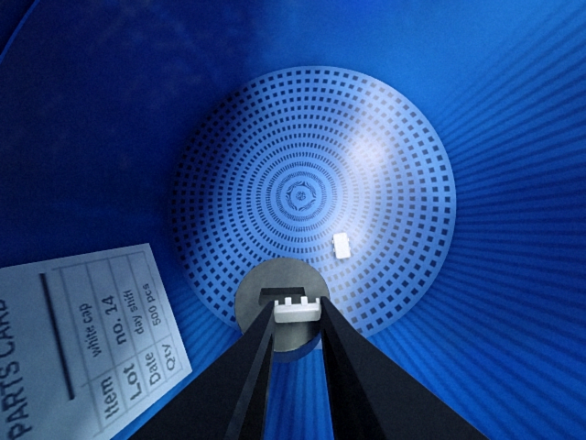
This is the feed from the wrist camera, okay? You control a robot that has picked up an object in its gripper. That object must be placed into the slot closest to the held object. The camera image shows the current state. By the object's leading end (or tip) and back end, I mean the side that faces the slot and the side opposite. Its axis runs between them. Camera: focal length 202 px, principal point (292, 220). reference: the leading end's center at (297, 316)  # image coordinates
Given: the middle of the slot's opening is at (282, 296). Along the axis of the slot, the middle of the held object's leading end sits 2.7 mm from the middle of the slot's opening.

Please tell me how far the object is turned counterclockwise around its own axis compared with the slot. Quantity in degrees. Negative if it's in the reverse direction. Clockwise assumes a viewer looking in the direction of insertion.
+1
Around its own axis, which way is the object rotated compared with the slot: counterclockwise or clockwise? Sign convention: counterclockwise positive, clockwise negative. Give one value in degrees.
+1
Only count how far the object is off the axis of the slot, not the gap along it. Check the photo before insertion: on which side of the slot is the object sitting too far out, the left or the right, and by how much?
The right, 8.0 mm
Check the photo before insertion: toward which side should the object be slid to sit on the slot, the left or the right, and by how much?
The left, 8.0 mm
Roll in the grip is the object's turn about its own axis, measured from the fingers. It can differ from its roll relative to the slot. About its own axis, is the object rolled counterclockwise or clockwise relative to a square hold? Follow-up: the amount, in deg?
Counterclockwise, 4 degrees
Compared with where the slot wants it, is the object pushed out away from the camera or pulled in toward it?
Pulled in
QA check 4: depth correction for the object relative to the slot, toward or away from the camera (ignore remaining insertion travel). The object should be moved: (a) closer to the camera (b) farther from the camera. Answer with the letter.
b
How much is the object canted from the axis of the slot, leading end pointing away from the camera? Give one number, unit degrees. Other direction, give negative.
-1
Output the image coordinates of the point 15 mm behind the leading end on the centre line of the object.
(297, 303)
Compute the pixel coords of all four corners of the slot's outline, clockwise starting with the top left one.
(259, 288), (305, 286), (306, 304), (258, 305)
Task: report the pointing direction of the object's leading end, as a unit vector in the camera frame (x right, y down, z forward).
[0.01, 0.73, 0.68]
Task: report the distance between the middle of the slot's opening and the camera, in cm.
13.0 cm
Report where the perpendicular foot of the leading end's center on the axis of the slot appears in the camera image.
(282, 293)
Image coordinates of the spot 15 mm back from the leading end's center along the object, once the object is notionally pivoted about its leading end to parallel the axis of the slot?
(297, 304)
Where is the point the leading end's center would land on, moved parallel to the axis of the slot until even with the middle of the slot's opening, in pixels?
(297, 318)
